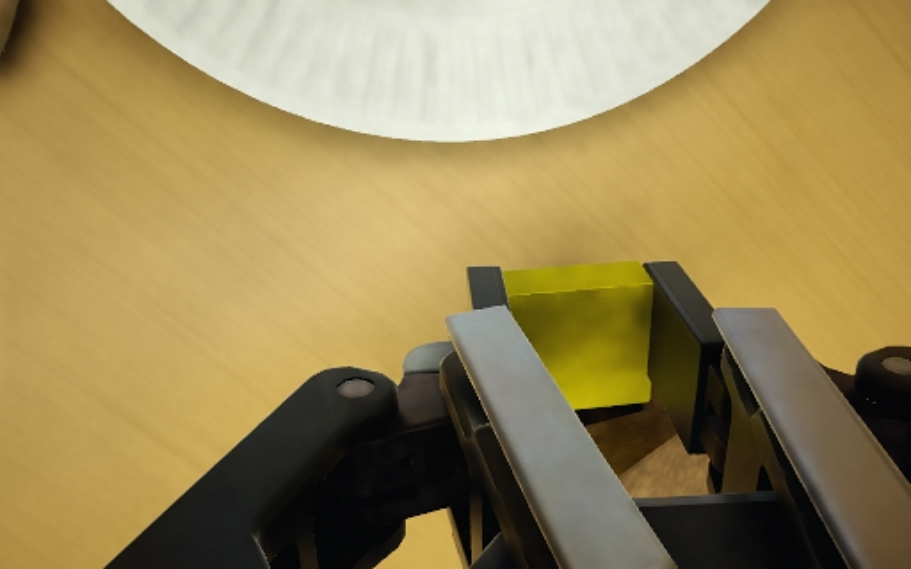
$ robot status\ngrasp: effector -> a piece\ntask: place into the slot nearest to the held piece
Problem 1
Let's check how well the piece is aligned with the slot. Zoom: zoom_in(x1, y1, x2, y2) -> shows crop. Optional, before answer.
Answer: zoom_in(410, 210, 730, 530)
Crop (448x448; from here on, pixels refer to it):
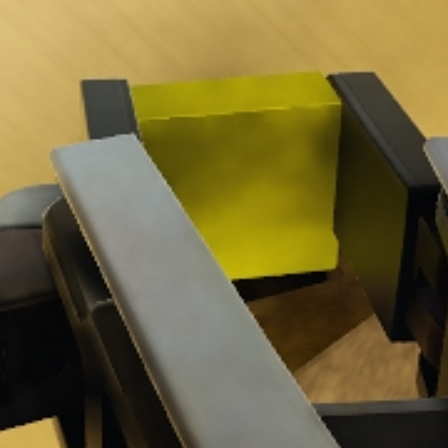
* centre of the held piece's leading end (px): (221, 259)
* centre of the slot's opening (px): (230, 281)
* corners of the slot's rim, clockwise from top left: (122, 285), (319, 234), (346, 276), (135, 331)
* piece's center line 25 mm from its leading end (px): (226, 106)
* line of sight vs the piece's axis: 59 degrees
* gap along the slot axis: 9.0 mm
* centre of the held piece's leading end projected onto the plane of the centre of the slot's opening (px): (232, 309)
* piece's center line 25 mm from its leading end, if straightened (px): (188, 110)

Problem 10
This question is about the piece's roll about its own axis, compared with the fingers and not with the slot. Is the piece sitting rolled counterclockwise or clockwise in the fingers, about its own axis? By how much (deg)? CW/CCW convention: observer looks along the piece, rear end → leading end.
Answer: counterclockwise, 6 degrees

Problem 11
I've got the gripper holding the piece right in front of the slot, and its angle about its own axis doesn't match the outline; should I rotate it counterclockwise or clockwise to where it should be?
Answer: Rotate it 3° clockwise.

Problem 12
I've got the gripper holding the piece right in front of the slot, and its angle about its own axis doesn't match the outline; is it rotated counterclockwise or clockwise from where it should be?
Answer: It's rotated 3° counterclockwise from where it should be.

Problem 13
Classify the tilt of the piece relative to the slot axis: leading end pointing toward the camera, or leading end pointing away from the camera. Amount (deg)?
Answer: away, 1 degree

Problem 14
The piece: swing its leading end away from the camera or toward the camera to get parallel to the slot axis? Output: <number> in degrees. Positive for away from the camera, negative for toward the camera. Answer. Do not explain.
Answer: -1

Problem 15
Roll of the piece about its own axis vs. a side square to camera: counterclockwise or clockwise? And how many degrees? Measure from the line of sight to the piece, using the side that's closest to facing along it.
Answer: counterclockwise, 17 degrees

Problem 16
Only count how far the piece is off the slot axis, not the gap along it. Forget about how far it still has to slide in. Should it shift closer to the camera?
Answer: No

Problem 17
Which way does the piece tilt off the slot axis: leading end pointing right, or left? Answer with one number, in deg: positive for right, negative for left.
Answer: -12

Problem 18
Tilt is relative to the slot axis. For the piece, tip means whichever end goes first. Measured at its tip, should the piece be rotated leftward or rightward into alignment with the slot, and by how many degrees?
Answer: Rightward, 12°
